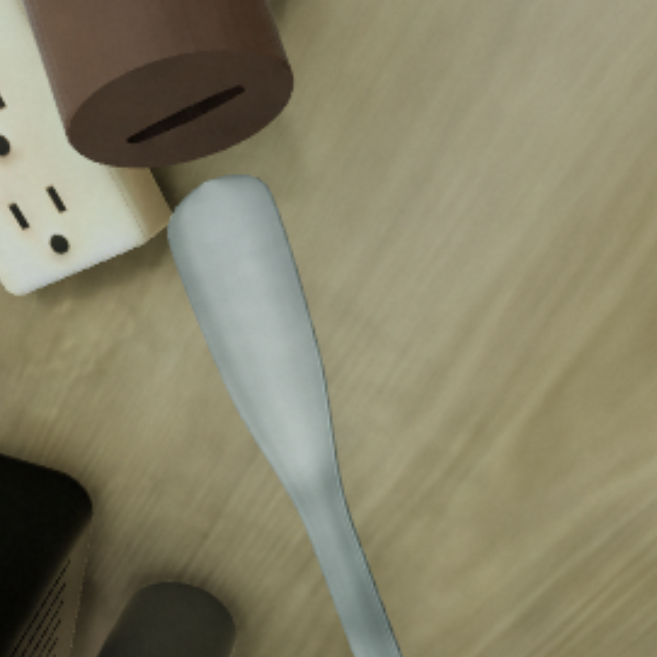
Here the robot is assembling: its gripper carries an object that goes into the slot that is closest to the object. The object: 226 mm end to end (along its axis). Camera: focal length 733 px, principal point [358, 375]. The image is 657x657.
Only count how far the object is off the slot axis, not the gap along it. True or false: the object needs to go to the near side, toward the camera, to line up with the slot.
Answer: False
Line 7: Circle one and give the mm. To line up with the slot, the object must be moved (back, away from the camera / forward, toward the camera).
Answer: Back, away from the camera, 4.1 mm
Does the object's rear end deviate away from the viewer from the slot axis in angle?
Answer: No
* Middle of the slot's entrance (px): [185, 116]
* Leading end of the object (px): [207, 182]
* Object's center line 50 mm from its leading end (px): [296, 433]
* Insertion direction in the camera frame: [-0.32, -0.95, 0.05]
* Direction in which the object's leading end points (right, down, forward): [-0.34, -0.94, 0.08]
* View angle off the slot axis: 65°
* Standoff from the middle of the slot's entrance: 15.4 mm
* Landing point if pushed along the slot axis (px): [182, 106]
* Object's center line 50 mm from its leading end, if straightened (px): [292, 435]
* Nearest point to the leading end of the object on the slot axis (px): [210, 189]
